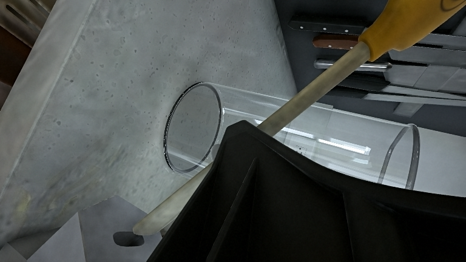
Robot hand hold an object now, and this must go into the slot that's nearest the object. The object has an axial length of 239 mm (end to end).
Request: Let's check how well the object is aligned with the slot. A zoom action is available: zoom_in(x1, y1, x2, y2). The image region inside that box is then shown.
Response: zoom_in(80, 142, 200, 262)
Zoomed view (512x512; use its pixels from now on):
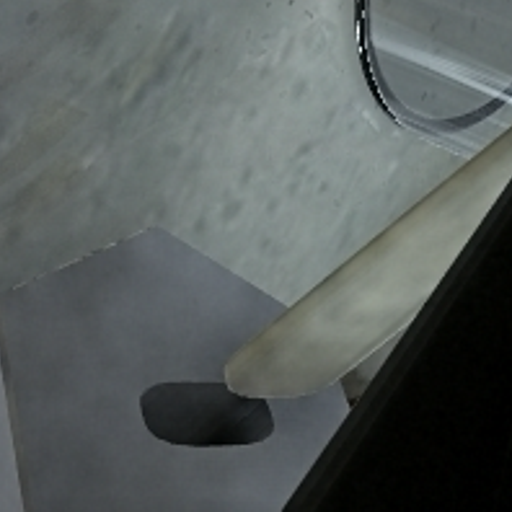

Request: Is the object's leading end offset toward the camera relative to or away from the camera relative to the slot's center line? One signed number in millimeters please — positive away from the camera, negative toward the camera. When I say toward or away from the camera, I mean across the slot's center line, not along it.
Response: 2.5

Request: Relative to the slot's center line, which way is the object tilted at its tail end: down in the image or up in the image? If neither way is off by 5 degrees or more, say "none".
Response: none

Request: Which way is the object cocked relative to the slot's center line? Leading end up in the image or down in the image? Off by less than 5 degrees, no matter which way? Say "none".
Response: none

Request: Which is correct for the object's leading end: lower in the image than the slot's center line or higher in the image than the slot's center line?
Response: lower

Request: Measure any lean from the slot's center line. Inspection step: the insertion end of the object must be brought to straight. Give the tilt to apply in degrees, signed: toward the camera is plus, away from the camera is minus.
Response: 5.0°

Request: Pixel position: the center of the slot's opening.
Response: [210, 413]

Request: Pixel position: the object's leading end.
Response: [268, 382]

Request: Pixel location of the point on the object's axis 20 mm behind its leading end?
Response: [370, 299]

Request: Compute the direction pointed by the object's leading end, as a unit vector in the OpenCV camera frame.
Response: [-0.74, 0.63, 0.22]

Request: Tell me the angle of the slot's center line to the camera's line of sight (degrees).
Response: 51.4

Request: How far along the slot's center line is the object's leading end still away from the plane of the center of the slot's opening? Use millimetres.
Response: 7.5 mm

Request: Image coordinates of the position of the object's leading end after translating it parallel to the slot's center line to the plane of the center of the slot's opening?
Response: [231, 416]
